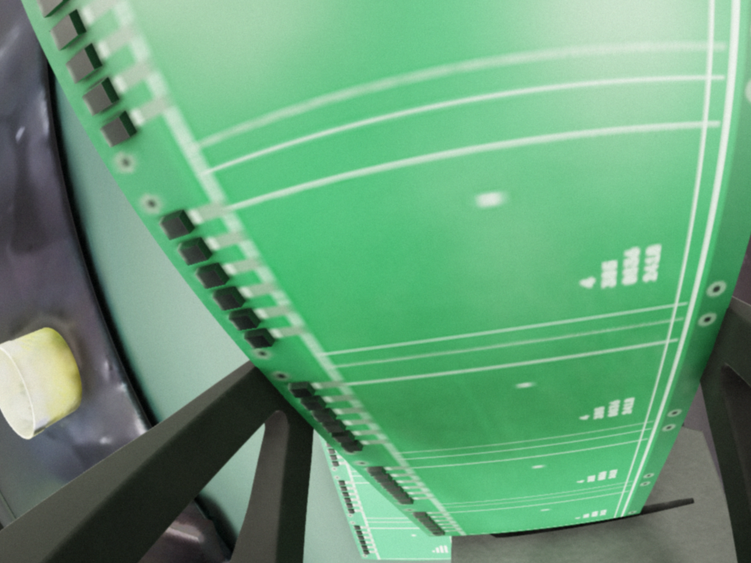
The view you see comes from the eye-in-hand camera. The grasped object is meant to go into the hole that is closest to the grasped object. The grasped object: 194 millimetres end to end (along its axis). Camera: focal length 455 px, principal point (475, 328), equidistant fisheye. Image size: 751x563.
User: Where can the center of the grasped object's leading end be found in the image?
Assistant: (533, 527)
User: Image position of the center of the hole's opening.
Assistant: (592, 518)
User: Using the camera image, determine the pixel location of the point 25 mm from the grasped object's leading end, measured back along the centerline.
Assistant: (528, 509)
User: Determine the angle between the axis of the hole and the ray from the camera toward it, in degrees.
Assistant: 24 degrees
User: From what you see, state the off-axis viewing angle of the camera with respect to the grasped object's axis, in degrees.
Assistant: 15 degrees
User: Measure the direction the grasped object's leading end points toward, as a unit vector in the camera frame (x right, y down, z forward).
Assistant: [0.18, 0.63, 0.76]
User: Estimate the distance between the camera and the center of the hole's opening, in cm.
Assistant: 18.2 cm
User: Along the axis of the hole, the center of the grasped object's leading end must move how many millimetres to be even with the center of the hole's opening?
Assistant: 6 mm
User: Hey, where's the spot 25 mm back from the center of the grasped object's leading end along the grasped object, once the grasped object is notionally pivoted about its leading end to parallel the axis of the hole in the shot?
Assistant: (528, 498)
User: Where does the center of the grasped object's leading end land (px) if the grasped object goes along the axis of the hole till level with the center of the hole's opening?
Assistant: (534, 533)
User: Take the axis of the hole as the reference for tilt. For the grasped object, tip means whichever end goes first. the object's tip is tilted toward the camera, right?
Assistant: no
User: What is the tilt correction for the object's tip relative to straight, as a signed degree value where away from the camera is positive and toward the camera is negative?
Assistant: -9°
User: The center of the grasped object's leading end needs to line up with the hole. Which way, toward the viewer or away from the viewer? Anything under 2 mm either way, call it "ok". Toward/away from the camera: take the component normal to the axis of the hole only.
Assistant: Away
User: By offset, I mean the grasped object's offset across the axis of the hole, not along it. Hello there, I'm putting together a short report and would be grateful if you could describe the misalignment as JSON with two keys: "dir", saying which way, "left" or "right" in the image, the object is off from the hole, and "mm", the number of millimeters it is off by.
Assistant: {"dir": "left", "mm": 22}
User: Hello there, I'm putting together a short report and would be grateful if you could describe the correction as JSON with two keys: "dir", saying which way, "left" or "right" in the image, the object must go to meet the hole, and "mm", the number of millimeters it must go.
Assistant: {"dir": "right", "mm": 22}
